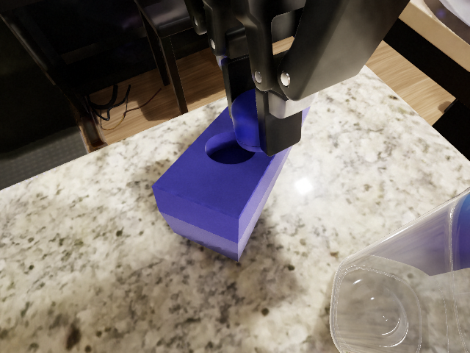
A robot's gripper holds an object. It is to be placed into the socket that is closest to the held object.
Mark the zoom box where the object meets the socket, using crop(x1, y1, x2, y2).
crop(140, 70, 350, 280)
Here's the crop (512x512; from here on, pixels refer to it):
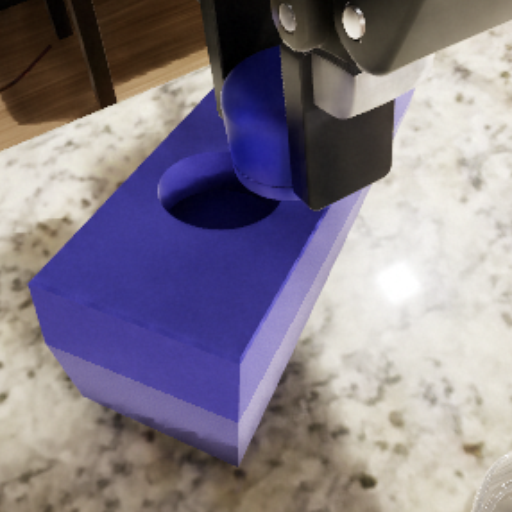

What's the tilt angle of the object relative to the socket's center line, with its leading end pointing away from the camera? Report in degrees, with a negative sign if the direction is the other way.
5

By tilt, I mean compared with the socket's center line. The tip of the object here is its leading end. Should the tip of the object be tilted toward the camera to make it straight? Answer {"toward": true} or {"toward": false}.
{"toward": true}

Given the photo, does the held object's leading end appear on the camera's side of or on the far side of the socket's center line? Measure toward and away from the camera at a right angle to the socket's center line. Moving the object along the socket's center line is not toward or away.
Camera's side

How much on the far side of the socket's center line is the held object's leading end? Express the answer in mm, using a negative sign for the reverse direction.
-2.7

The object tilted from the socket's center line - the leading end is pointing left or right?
Right

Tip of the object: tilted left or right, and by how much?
Right by 10°
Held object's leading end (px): [297, 156]
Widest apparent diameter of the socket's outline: 125 px
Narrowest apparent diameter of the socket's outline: 78 px
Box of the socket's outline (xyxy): [157, 151, 282, 229]
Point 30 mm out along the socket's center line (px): [219, 81]

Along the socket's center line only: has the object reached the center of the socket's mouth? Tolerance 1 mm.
No
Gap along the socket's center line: 12.6 mm
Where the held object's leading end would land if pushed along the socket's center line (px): [293, 197]
